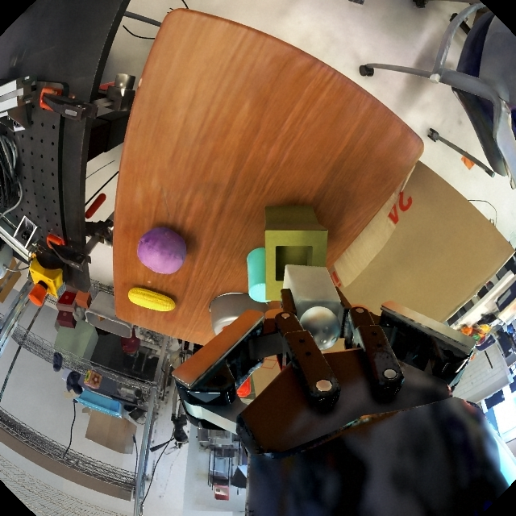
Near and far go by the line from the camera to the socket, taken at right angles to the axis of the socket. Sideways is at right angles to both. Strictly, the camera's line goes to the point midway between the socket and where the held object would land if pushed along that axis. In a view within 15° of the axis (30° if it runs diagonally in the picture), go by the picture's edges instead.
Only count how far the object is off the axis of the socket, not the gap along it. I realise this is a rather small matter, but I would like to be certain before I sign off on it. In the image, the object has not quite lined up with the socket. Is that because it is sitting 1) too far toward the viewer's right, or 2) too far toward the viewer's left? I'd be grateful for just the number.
1
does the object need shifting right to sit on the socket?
no
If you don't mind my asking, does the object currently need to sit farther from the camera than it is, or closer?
closer
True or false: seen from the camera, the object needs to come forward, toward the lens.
True
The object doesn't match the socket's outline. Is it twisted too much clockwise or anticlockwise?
clockwise
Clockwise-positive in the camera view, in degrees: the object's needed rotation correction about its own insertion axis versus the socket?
-5°
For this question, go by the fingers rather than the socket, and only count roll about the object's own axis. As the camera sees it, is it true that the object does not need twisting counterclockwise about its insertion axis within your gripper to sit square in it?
No
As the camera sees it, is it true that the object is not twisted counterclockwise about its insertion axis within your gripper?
Yes
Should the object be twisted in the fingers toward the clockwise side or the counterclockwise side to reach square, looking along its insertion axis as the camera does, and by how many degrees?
the counterclockwise side, 6 degrees
